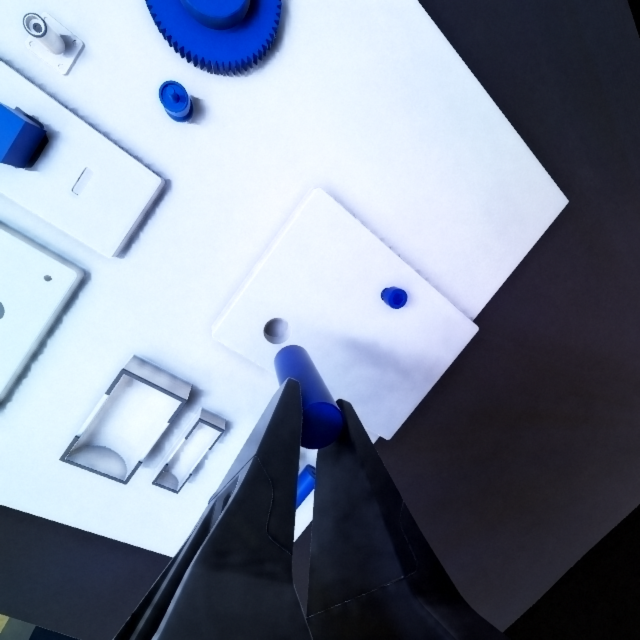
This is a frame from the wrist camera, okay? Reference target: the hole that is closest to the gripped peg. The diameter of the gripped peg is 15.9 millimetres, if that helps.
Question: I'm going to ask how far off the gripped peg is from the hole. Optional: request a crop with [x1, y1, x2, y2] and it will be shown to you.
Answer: [200, 250, 400, 450]
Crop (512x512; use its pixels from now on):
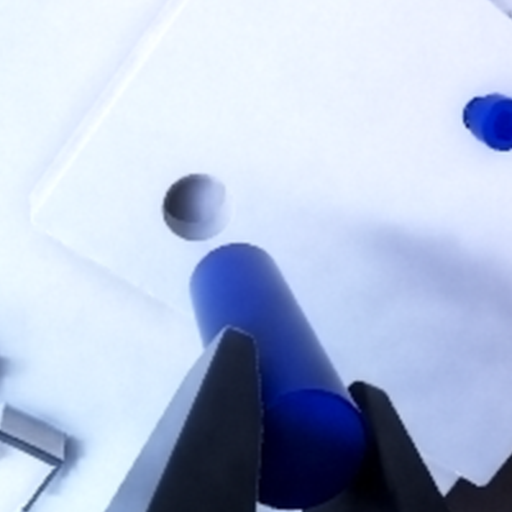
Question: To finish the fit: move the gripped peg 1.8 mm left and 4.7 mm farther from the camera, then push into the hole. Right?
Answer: Yes. It's already straight, so go ahead.
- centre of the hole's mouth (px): [198, 207]
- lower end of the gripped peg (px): [235, 285]
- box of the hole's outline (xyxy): [162, 174, 233, 240]
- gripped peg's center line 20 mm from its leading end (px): [256, 339]
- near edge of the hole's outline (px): [187, 175]
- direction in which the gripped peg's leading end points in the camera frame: [-0.24, -0.27, 0.93]
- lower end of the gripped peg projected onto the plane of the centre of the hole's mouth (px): [199, 187]
